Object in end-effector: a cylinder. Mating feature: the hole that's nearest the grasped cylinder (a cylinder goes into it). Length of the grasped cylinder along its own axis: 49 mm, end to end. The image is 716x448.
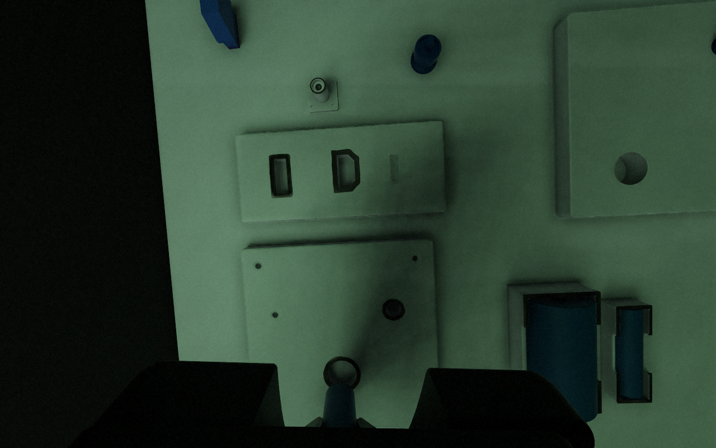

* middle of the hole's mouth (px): [342, 374]
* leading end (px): [339, 397]
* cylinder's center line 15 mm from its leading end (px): [339, 412]
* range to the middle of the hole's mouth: 19.8 cm
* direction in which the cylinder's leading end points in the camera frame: [-0.05, 0.07, 1.00]
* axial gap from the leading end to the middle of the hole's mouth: 12 mm
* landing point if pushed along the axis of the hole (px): [342, 383]
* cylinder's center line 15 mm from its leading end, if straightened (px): [336, 416]

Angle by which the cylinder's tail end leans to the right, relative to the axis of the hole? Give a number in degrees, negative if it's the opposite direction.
4

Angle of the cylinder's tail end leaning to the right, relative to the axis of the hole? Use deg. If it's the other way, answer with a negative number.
4

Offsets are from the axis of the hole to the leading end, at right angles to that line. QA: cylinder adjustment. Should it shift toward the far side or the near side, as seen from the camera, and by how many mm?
Near side, 5 mm

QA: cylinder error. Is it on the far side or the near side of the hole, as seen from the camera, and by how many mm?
Far side, 5 mm

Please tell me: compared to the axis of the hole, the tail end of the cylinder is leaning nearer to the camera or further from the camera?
nearer

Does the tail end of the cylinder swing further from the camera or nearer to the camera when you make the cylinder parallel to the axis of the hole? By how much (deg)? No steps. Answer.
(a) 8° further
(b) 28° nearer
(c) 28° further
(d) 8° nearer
a
